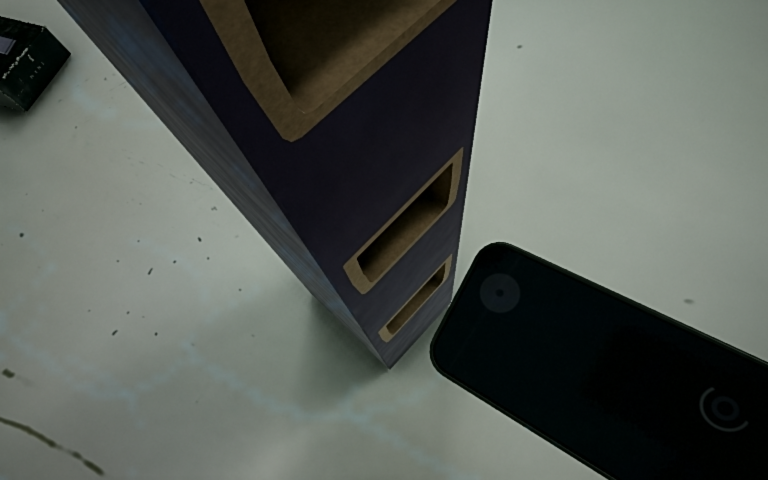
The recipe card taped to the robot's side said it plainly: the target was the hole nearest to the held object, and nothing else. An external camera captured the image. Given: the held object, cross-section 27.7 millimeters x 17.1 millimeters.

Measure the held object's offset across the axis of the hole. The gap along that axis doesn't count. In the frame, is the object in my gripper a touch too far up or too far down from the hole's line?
down
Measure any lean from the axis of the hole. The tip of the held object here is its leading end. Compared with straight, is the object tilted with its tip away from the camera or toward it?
It's tilted with its tip away from the camera.
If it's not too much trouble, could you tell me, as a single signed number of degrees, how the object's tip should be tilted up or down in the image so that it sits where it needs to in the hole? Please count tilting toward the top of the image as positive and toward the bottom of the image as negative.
+12°
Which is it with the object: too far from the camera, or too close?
Too close to the camera, 8 mm.
